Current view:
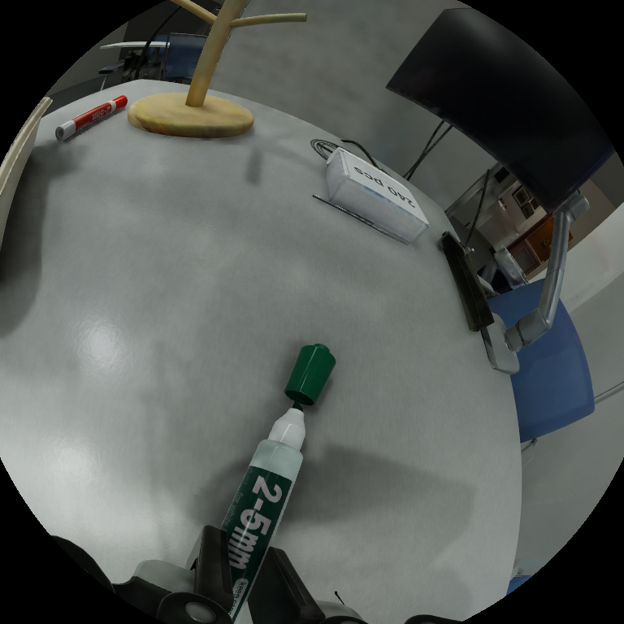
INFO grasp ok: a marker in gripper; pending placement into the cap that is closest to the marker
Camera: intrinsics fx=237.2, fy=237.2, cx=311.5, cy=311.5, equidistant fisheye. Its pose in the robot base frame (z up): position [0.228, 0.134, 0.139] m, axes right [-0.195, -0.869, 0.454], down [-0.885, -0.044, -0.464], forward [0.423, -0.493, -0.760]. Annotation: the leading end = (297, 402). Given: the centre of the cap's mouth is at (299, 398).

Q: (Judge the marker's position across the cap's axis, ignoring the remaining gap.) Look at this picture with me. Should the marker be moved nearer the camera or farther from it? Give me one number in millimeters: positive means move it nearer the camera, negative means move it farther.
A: -3 mm
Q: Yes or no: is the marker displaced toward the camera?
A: Yes
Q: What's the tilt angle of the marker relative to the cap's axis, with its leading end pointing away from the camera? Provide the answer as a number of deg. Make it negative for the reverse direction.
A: 9
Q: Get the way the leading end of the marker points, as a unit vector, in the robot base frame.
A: [0.79, -0.59, -0.16]
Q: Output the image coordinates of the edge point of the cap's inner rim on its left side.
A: (285, 391)
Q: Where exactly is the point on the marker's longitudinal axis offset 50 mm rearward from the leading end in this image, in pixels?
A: (252, 514)
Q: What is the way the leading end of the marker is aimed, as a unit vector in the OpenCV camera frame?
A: [0.28, -0.60, 0.75]
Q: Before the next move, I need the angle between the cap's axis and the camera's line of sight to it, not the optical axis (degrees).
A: 71 degrees
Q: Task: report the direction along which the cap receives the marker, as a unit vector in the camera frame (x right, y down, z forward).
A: [0.36, -0.69, 0.63]
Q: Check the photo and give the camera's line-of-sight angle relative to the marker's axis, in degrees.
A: 63 degrees
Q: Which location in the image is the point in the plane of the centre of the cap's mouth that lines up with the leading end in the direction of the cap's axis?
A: (300, 396)
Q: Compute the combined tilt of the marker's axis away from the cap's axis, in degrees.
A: 9 degrees
